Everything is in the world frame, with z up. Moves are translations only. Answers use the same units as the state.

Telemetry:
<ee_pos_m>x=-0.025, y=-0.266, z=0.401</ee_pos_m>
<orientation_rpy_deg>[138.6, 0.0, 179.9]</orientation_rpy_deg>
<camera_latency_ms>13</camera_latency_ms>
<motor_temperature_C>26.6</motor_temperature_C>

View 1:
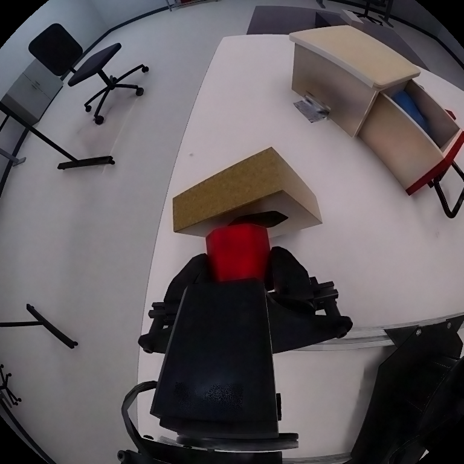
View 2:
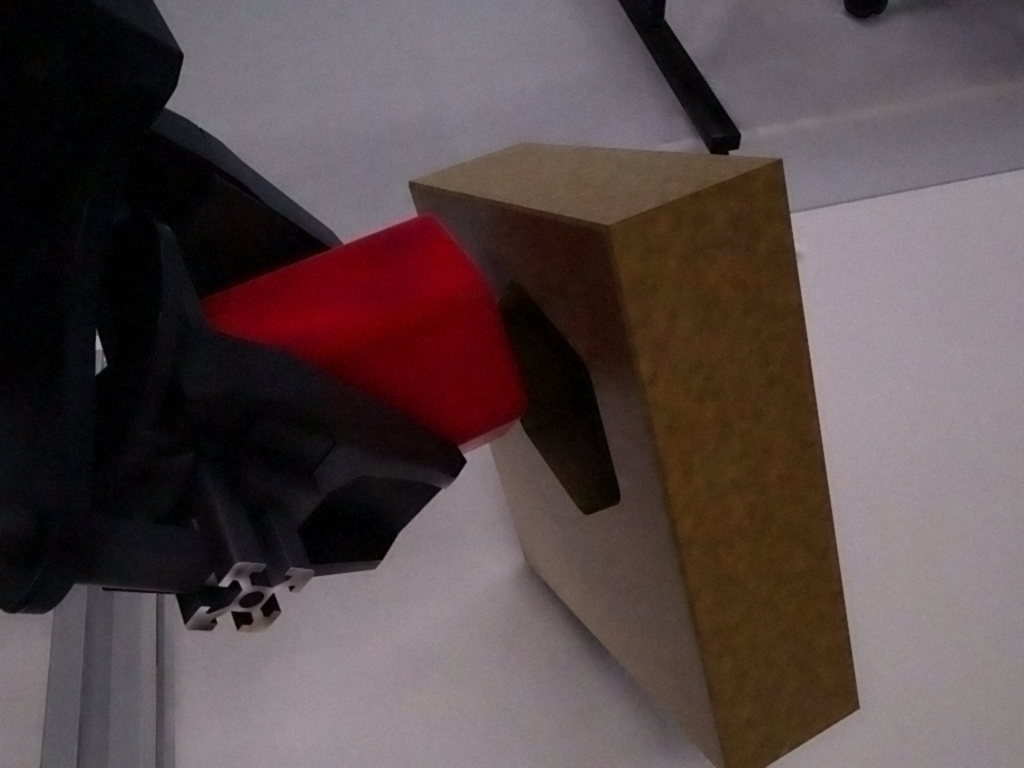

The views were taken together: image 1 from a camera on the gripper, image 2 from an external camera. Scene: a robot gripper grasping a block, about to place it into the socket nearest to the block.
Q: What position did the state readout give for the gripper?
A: x=-0.025, y=-0.266, z=0.401
